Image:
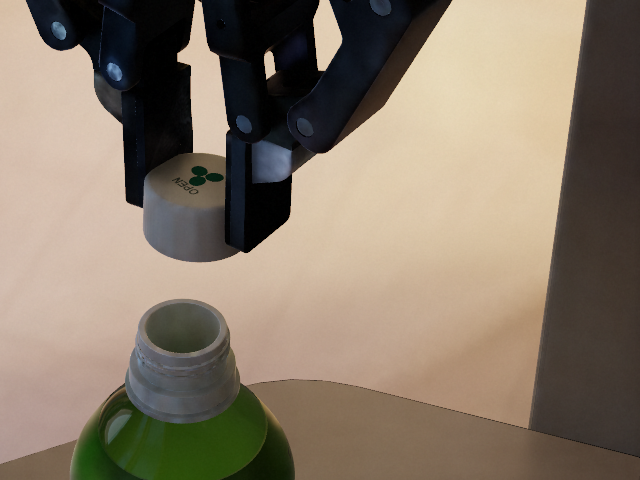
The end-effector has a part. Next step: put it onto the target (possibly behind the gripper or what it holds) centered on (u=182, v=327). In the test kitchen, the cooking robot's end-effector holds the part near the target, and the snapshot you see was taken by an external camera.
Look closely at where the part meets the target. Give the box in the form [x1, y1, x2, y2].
[40, 130, 350, 440]
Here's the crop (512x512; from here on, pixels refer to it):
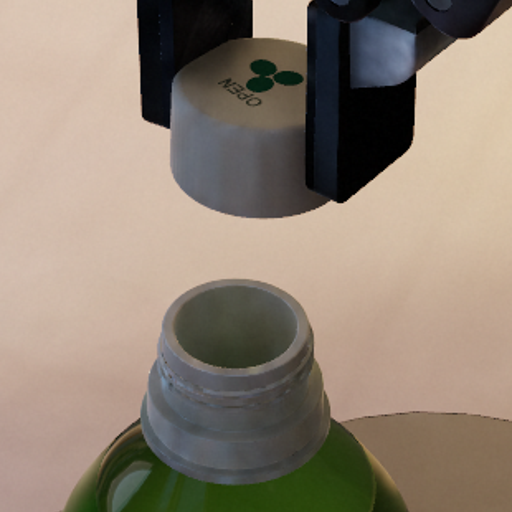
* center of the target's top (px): (235,325)
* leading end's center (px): (260,170)
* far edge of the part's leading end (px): (260,120)
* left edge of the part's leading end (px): (169,168)
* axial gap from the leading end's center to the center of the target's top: 27.2 mm
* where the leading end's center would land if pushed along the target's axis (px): (259,293)
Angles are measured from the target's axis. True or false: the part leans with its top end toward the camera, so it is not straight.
False
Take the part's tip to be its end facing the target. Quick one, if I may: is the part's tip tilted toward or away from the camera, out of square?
Toward
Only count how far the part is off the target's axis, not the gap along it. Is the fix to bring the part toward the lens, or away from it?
Toward the lens, 8.2 mm.
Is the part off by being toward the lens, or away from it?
Away from the lens, 8.2 mm.
